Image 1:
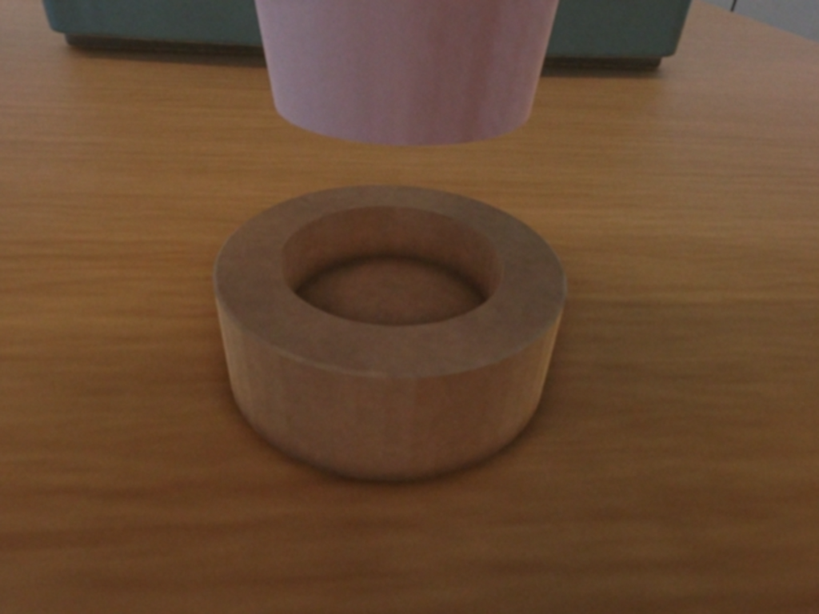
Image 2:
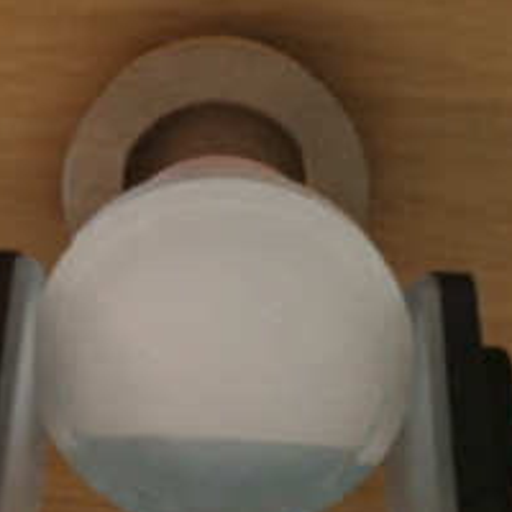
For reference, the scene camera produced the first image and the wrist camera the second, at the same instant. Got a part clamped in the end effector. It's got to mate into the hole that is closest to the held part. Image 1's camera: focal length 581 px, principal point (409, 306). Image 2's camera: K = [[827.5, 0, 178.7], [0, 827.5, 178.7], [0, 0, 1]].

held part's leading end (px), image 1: (403, 102)
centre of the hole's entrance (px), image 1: (392, 256)
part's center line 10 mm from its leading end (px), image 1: (405, 40)
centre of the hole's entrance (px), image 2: (215, 198)
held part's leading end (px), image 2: (218, 261)
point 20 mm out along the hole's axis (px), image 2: (216, 221)
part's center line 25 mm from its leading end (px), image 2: (219, 304)
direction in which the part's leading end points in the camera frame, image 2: [0.04, -0.21, 0.98]
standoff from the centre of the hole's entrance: 34.5 mm
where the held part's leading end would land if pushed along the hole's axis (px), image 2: (216, 215)
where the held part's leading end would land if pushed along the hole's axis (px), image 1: (395, 267)

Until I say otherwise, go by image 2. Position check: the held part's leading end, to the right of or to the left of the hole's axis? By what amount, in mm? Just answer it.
0.1 mm right

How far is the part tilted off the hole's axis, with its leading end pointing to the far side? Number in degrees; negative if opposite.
1

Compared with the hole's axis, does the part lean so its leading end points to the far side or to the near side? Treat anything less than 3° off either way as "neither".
neither

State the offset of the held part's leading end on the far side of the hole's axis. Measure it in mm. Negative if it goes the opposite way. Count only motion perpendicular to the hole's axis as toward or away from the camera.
4.4

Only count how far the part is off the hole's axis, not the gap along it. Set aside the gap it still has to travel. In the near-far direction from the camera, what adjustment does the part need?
Move it nearer the camera.

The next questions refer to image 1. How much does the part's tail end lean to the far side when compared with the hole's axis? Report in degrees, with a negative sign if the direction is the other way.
1
